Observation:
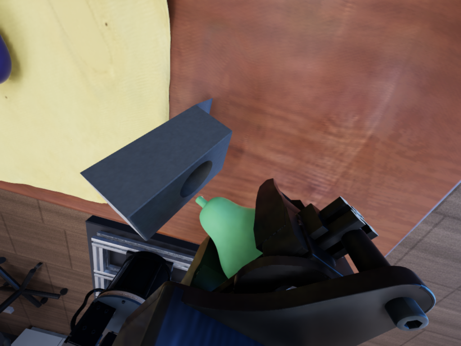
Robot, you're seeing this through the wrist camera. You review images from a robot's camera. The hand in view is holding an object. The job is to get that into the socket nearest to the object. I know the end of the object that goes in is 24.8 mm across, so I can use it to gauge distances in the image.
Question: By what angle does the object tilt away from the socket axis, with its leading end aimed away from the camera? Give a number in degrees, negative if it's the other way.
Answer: -1

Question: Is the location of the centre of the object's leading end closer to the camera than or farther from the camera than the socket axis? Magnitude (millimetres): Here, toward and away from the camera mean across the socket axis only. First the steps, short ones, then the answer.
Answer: Leading end at [197, 198], socket at [197, 179]
Gap along the axis ≈ 7.7 mm
Pushed straight in, it lands at [187, 189]
Its miss has a component of 0.4 px closer to the camera
Scale that way ≈ 0.54 px/mm
Offset = 0.4 / 0.54 = 0.7 mm
Final answer: 0.7 mm closer

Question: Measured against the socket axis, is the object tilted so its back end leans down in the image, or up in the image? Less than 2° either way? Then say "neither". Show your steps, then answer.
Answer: Leading end at [197, 198]
30 mm back along its center line: [238, 232]
If it were straight, that would be at [238, 232]
The difference has a component of 0.2 px up in the image
At about 1.9 px/mm, that's 0.2 / 1.9 = 0.1 mm
Its back end leans asin(0.1 / 30) = 0° that way
Final answer: neither
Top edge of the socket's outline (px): [212, 162]
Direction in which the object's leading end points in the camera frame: [-0.78, -0.60, 0.19]
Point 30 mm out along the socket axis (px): [236, 211]
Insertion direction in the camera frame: [-0.78, -0.60, 0.20]
